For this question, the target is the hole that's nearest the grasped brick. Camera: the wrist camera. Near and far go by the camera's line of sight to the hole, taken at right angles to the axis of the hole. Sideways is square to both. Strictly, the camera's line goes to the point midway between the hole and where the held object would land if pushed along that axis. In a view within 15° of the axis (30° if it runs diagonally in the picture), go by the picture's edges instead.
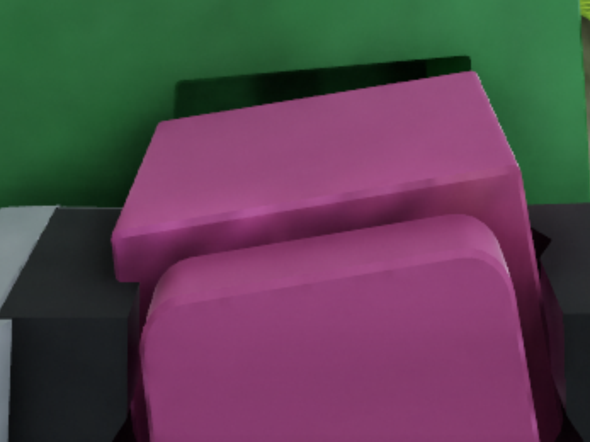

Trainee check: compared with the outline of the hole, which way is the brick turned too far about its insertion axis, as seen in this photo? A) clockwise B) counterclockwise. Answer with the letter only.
B
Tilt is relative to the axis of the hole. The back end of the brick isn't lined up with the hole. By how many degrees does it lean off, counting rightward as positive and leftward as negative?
-14°
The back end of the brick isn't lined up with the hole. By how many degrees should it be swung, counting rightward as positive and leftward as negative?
+14°
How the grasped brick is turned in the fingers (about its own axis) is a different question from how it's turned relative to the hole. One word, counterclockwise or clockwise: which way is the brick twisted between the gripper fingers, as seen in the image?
counterclockwise
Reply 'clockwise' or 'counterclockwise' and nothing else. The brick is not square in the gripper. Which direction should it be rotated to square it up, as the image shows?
clockwise
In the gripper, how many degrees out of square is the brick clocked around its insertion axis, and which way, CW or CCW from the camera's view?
8° CCW
